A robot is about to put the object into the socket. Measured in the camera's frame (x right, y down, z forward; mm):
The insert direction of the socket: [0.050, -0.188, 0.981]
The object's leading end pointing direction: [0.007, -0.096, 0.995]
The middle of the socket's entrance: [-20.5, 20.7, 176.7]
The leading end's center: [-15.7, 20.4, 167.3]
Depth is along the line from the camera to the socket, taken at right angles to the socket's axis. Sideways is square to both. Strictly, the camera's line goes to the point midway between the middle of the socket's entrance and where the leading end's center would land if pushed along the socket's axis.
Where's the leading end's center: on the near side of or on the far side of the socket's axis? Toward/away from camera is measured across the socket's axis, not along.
Near side

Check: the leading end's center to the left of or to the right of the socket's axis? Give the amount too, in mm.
3.7 mm right

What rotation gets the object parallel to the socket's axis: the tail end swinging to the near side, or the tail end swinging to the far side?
Far side
